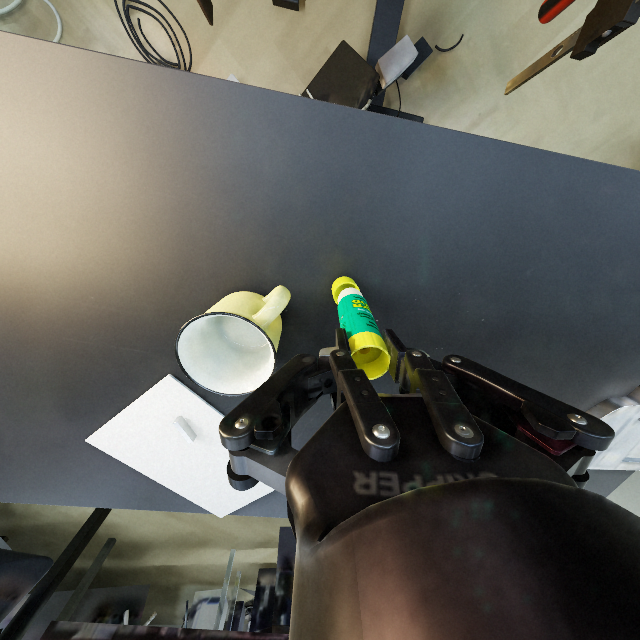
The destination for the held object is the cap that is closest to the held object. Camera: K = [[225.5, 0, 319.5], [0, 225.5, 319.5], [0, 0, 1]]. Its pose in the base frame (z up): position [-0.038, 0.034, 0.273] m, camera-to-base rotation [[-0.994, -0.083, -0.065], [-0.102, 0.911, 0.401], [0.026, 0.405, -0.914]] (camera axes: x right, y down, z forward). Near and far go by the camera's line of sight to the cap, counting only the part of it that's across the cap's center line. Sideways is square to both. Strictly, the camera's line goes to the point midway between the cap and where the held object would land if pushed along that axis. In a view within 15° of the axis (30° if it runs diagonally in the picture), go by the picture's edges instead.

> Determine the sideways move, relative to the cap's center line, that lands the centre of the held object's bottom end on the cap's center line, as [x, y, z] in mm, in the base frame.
[1.8, 0.2, 0.0]
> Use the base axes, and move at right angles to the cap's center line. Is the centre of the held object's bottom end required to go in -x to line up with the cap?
no
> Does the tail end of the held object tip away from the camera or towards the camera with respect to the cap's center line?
away
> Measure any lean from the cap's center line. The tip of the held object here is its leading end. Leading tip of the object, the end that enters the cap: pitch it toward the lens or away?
Away
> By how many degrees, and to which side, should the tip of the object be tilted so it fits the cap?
4° to the left
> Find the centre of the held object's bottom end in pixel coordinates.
[349, 298]
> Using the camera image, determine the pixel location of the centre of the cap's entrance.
[346, 295]
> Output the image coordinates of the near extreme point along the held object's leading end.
[345, 288]
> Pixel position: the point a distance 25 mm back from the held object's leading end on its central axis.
[352, 308]
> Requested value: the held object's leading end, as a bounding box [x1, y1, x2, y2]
[338, 287, 361, 308]
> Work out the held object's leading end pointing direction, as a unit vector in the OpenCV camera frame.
[0.00, -0.48, 0.88]
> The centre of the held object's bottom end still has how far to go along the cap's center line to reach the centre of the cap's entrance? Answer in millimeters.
Can't tell exactly from this far: about 0 to 16 mm. A closer look would help.
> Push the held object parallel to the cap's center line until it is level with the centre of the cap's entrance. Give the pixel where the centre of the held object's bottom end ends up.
[348, 295]
